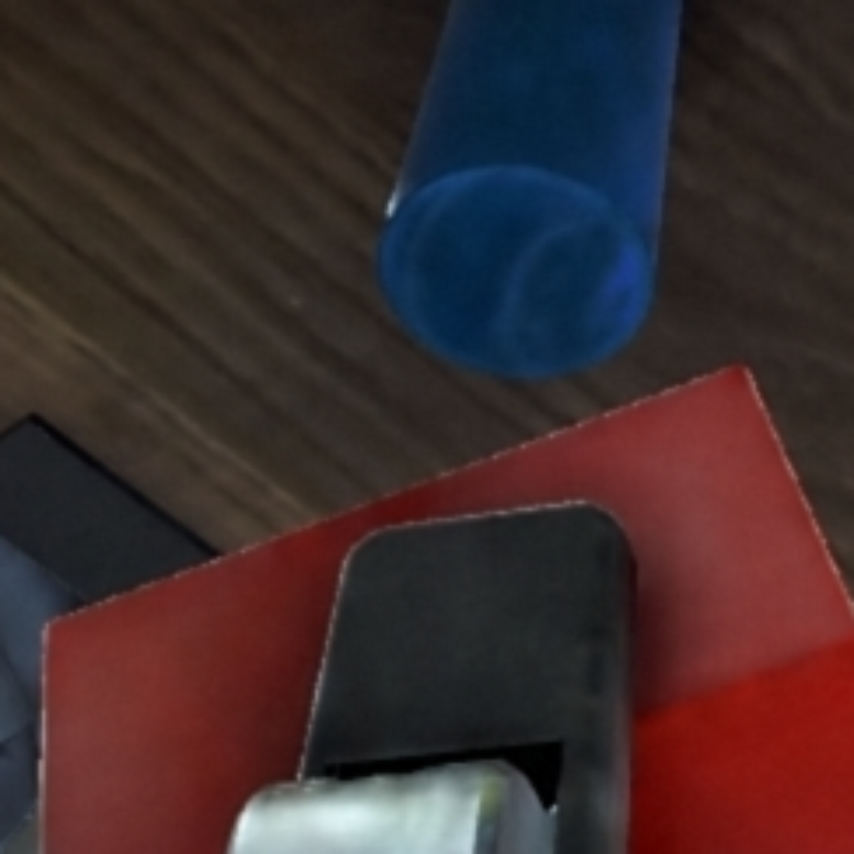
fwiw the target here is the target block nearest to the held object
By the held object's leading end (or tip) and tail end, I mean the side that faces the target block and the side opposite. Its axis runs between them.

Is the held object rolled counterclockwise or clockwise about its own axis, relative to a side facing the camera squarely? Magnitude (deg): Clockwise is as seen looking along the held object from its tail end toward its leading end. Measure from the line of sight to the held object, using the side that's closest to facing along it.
counterclockwise, 10°
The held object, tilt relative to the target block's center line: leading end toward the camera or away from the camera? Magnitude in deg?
away, 4°
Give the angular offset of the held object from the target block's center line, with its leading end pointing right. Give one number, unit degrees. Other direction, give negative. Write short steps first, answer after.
Leading end at (454,596)
10 mm back along its center line: (473,686)
If it were straight, that would be at (436,691)
The difference has a component of 36.0 px right
At about 12.26 px/mm, that's 36.0 / 12.26 = 2.9 mm
Its tail end leans asin(2.9 / 10) = 17° that way, so its leading end points left
So: -17
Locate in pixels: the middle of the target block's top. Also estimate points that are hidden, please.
(515,277)
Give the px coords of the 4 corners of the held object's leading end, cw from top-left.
(42,619), (742,356), (811,576), (191,815)
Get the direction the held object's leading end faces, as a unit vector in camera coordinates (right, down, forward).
[-0.27, -0.57, 0.78]
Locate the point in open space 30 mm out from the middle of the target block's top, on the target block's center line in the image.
(476,482)
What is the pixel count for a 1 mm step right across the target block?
9.5
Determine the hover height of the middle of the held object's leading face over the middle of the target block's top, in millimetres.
43.7 mm
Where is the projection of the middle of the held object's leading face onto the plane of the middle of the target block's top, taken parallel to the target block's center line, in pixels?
(515,276)
